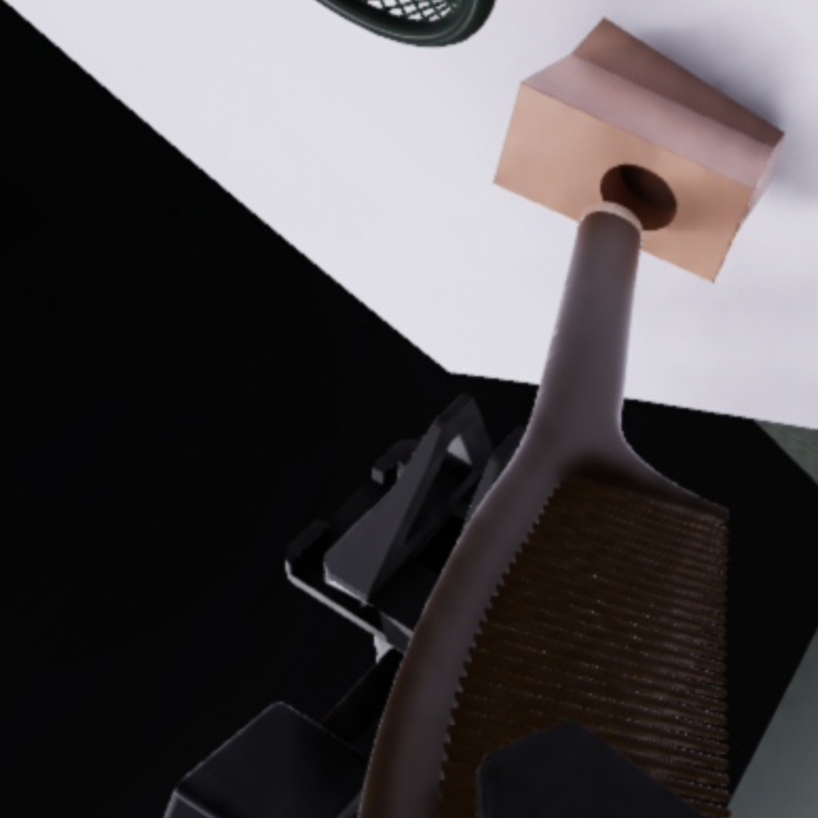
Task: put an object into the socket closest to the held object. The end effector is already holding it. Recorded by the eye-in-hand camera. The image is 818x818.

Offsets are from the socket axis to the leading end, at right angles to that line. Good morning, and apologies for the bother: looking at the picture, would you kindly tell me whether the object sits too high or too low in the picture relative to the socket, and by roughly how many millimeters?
Too low, by 3.0 mm

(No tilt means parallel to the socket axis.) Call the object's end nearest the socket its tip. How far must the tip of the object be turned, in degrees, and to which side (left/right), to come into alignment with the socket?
12 degrees, right

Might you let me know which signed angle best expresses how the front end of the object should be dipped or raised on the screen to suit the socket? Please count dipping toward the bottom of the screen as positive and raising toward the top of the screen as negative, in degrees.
+5°

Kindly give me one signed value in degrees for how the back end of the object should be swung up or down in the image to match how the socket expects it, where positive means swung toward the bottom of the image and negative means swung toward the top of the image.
-5°

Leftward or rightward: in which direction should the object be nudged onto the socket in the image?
Rightward

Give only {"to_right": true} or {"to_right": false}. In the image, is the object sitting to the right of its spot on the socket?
{"to_right": false}
